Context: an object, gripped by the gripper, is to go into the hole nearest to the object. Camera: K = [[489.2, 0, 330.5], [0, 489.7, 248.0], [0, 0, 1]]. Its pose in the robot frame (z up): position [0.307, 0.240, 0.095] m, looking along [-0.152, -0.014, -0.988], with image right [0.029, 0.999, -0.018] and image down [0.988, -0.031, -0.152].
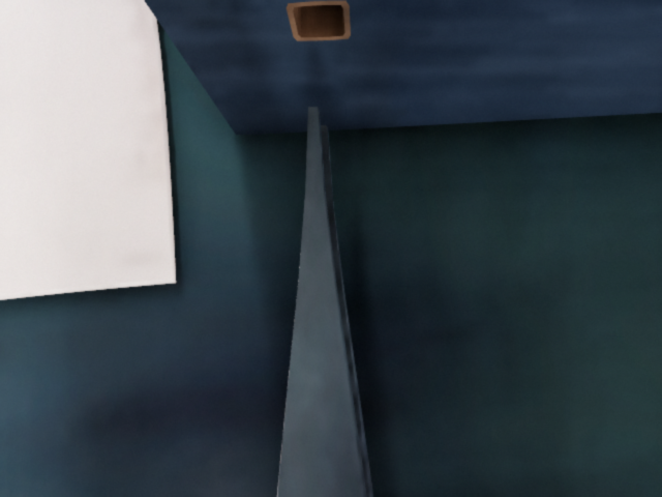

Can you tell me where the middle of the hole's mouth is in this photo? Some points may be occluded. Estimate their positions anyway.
[319, 22]
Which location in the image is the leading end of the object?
[318, 117]
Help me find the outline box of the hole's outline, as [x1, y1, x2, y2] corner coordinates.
[291, 3, 345, 38]
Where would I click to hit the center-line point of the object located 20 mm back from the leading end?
[321, 309]
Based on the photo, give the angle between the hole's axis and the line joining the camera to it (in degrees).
56.4 degrees
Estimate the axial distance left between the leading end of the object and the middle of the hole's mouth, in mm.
10.7 mm
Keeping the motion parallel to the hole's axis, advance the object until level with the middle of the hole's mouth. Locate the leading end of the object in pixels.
[316, 23]
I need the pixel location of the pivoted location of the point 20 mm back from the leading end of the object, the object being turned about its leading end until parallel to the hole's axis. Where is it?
[323, 310]
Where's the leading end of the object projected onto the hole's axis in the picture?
[322, 116]
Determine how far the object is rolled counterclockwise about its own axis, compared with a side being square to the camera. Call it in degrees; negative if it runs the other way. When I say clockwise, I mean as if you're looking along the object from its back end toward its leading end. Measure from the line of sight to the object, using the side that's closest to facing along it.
13.7
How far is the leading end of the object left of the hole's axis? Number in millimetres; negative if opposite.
0.4
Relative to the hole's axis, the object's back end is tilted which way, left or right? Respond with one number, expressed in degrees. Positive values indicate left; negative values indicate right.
0.5
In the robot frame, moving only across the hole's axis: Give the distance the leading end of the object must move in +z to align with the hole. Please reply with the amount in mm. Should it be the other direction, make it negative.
0.2
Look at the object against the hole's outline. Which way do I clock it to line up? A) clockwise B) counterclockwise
A
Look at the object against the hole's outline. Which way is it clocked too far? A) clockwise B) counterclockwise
B
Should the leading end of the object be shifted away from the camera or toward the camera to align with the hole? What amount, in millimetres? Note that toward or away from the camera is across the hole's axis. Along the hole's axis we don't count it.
toward, 0.2 mm
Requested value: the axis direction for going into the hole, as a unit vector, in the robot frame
[-1.00, 0.00, 0.00]
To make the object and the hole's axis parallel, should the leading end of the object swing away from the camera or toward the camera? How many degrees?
toward, 5.4 degrees
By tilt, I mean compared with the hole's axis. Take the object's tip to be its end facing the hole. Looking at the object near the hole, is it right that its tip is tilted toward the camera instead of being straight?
No
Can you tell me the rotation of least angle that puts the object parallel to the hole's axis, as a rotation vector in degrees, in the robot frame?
[0, 5, 0]
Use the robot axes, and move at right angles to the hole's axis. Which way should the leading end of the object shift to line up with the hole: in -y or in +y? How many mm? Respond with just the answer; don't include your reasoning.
+y, 0.4 mm
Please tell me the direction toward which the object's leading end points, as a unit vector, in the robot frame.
[-1.00, 0.01, -0.09]
